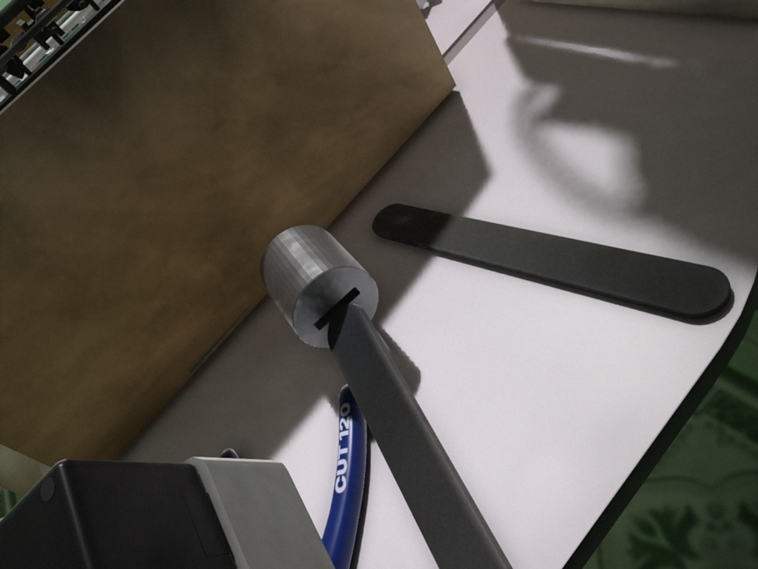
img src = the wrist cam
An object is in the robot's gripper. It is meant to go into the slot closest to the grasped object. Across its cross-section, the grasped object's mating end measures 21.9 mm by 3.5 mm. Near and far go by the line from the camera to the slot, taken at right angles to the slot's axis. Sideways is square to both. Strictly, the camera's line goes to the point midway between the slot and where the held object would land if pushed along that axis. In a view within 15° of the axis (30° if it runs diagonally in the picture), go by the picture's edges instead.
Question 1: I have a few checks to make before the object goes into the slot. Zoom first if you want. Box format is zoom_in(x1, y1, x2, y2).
zoom_in(300, 280, 520, 500)
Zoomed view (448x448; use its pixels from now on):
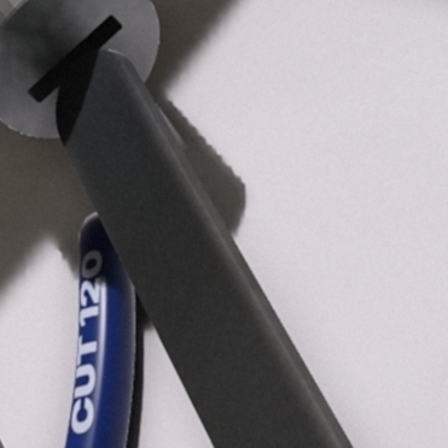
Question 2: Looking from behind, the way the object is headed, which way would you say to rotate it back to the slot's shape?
Clockwise.
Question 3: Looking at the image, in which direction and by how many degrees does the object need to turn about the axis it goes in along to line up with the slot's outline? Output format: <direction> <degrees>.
clockwise 23
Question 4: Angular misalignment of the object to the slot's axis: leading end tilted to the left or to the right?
right
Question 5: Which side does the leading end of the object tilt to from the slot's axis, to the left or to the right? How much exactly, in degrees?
9 deg right
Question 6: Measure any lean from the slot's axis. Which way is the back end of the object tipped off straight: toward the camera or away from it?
The back end is tipped away from the camera.
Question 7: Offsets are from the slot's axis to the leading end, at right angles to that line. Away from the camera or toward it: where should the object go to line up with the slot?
Toward it
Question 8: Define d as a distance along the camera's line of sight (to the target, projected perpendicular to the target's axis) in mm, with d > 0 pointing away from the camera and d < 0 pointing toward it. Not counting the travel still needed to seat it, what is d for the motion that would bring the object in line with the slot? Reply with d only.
-0.6
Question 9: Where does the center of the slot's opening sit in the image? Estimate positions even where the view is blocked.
(75, 59)
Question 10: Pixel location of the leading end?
(76, 65)
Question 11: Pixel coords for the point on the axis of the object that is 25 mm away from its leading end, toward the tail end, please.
(125, 156)
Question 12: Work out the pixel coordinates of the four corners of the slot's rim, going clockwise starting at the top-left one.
(25, 91), (111, 13), (123, 26), (39, 104)
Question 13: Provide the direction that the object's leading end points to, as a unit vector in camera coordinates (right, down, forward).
[-0.41, -0.66, 0.63]
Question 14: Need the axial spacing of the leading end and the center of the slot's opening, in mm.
1.3
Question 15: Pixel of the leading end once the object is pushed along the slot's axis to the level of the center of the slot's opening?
(74, 62)
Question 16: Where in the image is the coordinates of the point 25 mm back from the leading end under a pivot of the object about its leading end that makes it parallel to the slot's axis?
(131, 133)
